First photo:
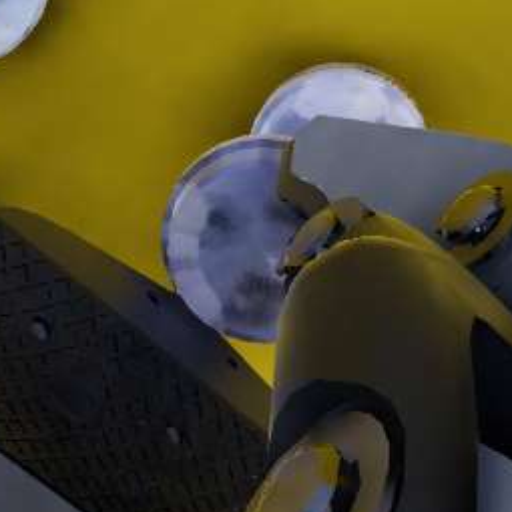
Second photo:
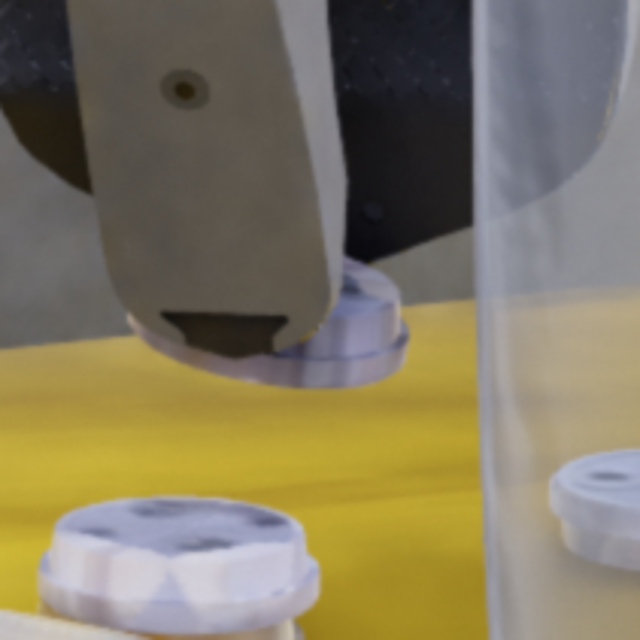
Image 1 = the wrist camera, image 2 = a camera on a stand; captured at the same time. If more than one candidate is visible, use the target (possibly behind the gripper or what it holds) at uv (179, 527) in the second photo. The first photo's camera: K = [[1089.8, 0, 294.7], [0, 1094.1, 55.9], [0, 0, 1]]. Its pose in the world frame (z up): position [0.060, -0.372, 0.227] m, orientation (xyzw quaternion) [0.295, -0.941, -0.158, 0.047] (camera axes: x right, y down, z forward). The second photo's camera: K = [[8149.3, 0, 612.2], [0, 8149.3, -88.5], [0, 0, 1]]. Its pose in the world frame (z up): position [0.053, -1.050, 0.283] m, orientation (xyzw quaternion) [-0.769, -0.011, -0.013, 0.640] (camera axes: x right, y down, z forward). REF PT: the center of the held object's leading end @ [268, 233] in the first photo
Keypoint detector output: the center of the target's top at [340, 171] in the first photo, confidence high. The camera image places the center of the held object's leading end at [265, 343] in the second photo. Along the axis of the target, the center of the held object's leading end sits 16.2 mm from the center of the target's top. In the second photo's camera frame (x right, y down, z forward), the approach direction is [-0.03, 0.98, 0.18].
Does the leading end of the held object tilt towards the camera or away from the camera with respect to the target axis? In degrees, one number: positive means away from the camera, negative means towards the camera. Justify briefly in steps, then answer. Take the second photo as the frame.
If it were straight, the held object would be seen about 76° from end-on
It's seen about 72° from end-on
Its tail end leans 76 - 72 = 4° towards the camera, so its leading end points away from the camera
Answer: 4

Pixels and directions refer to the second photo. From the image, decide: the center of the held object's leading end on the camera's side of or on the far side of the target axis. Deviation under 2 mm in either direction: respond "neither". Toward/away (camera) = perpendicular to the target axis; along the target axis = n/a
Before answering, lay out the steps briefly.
The second photo: leading end at [265, 343], target at [179, 527]
The first photo: leading end at [268, 233], target at [340, 171]
Let g be the gap along the axis, d the offset away from the second photo's camera, and s the offset to the right in the second photo
s ≈ 7.5 mm
In the second photo it looks 17.2 mm out along the axis: 0.97 g + 0.26 d = 17.2
In the first photo it looks -9.5 mm across the axis (right is positive): -0.61 d - 0.79 s = -9.5
Solving: g = 16.2 mm, d = 5.9 mm
Answer: far side

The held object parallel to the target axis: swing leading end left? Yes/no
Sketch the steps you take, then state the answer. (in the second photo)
Leading end at [265, 343]
10 mm back along its center line: [282, 240]
If it were straight, that would be at [268, 237]
The difference has a component of 14.2 px right
At about 10.86 px/mm, that's 14.2 / 10.86 = 1.3 mm
Its tail end leans asin(1.3 / 10) = 7° that way, so its leading end points left
Answer: no
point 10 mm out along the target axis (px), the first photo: [343, 204]
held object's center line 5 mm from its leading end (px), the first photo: [264, 248]
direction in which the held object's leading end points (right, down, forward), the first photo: [0.07, -0.19, 0.98]
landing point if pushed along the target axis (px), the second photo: [261, 513]
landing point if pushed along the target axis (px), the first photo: [271, 177]

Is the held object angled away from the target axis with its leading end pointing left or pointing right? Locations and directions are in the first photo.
right
